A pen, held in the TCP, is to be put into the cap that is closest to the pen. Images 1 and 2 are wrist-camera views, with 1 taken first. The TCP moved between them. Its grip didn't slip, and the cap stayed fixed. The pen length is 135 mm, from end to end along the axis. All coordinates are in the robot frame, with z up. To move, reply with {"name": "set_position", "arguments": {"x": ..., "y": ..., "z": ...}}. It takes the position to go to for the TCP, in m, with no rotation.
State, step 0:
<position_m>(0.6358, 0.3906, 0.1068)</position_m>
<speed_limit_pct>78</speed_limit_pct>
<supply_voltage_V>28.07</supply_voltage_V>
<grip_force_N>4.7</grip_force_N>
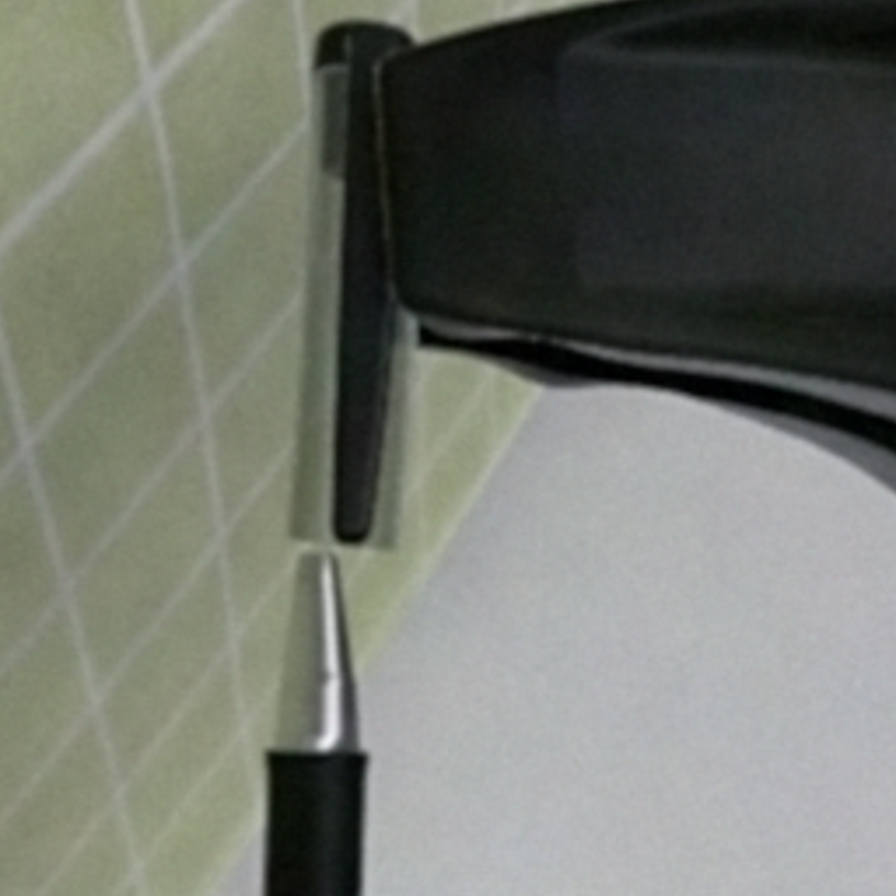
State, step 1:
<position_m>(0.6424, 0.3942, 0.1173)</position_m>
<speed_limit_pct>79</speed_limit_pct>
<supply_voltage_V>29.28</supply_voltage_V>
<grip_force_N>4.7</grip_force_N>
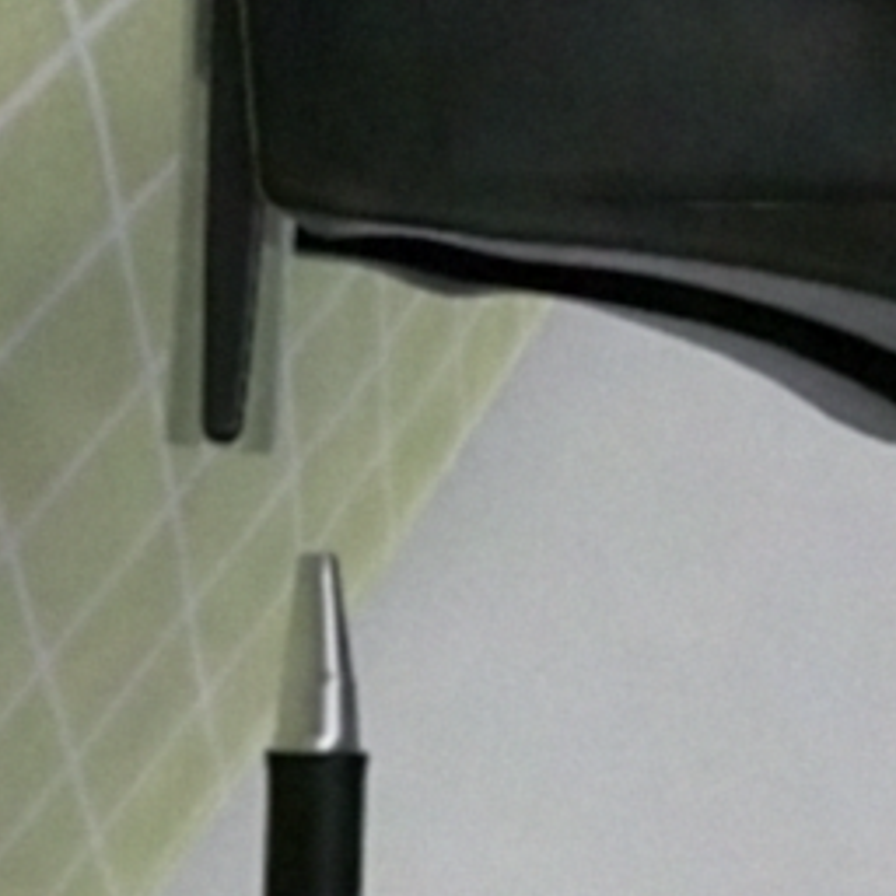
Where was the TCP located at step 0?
(0.6358, 0.3906, 0.1068)
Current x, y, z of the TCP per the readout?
(0.6424, 0.3942, 0.1173)
